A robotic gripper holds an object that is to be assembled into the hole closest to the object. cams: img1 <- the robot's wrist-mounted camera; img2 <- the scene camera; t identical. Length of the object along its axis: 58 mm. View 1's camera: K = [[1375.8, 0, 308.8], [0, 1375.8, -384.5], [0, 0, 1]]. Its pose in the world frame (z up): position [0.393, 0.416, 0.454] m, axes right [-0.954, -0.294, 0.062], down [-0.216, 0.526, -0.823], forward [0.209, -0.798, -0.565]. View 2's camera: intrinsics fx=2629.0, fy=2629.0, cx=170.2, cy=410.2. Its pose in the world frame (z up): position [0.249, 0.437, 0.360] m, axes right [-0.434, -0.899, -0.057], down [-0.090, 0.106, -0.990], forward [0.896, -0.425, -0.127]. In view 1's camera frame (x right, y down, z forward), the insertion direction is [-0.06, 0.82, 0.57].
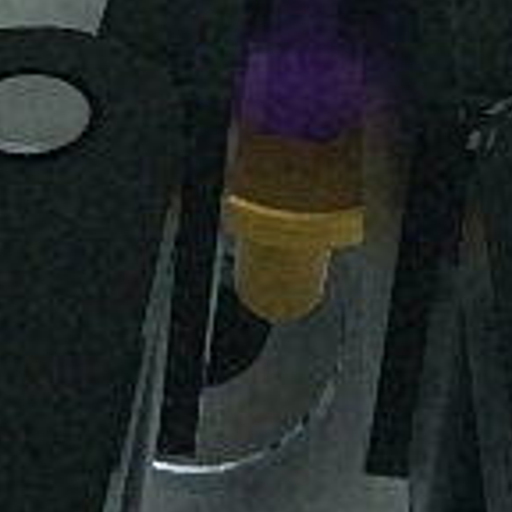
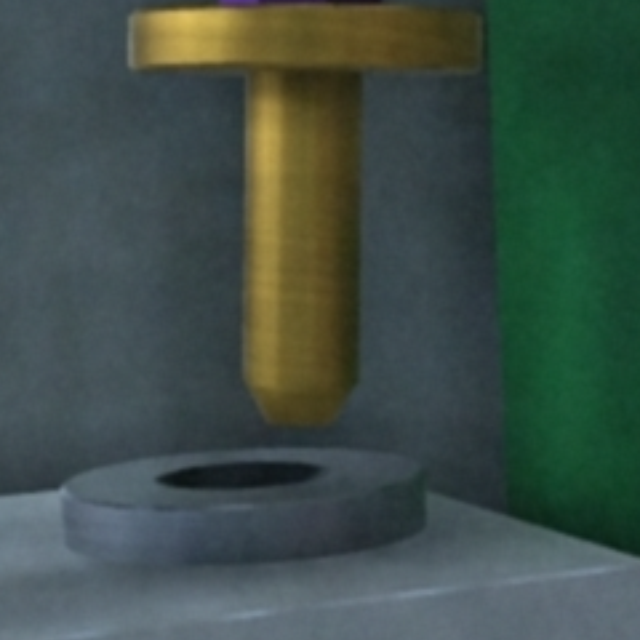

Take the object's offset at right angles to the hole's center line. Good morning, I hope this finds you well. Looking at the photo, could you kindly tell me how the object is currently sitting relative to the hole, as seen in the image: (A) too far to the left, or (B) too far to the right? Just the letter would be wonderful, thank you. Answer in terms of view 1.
B

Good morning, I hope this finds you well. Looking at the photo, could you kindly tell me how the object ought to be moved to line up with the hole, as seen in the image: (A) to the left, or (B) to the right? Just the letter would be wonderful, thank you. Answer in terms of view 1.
A

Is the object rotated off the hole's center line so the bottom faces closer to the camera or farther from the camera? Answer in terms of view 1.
closer

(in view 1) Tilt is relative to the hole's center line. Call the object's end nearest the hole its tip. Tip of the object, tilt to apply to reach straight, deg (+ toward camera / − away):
-4°
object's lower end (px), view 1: x=276, y=298
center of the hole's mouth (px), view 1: x=201, y=316
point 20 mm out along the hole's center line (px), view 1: x=206, y=185
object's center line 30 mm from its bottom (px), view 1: x=305, y=63
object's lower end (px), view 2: x=300, y=422
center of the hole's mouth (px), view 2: x=241, y=475
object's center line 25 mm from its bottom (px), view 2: x=305, y=57
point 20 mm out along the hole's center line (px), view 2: x=226, y=194
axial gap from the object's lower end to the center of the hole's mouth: 4.3 mm
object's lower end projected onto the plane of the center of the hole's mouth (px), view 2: x=303, y=483
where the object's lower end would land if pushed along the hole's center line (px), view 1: x=274, y=323
